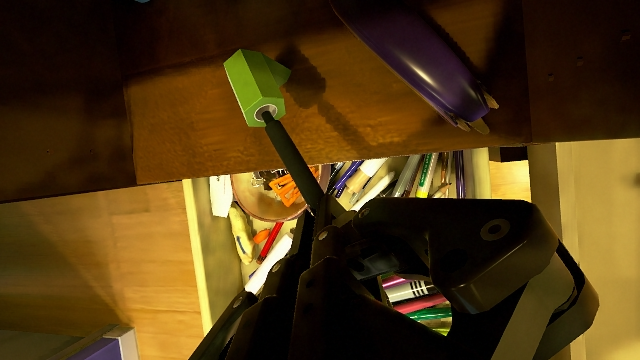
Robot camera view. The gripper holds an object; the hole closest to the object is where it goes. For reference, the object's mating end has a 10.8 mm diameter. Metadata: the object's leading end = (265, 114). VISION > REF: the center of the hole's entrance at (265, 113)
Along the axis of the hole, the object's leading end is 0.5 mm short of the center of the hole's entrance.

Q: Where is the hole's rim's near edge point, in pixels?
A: (262, 106)

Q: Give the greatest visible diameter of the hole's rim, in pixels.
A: 22

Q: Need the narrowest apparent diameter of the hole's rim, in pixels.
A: 14

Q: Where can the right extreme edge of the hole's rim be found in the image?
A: (276, 108)

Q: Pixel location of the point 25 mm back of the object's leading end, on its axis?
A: (284, 145)

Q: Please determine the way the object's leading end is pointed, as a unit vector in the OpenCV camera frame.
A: [-0.48, -0.78, 0.39]

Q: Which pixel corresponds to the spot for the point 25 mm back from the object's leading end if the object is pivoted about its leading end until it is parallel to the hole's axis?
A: (280, 147)

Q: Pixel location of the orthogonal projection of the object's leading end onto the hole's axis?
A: (266, 113)

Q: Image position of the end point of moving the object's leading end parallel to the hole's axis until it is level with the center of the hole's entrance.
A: (265, 113)

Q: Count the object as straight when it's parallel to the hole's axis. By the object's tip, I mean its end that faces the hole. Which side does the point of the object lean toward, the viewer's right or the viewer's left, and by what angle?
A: The viewer's left, 4.9°

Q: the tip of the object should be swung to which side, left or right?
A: right

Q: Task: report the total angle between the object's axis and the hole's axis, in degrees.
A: 5.0
